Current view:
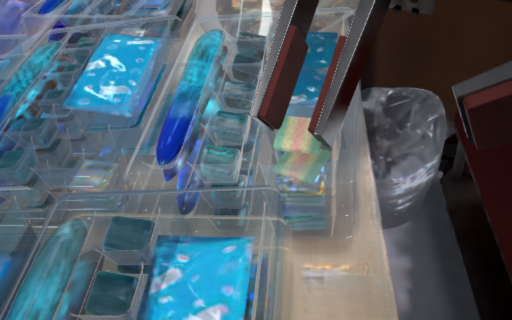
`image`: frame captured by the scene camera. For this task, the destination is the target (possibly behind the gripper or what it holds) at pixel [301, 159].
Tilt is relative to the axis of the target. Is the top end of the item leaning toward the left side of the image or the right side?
Right side
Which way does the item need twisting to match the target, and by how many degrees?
Clockwise, 16.0°
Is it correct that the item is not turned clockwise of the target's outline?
Yes
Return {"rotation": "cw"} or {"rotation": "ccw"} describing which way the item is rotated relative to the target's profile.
{"rotation": "ccw"}
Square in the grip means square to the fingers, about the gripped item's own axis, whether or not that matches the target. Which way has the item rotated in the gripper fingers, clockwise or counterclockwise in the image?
Counterclockwise
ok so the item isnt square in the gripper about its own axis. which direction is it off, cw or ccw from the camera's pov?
ccw
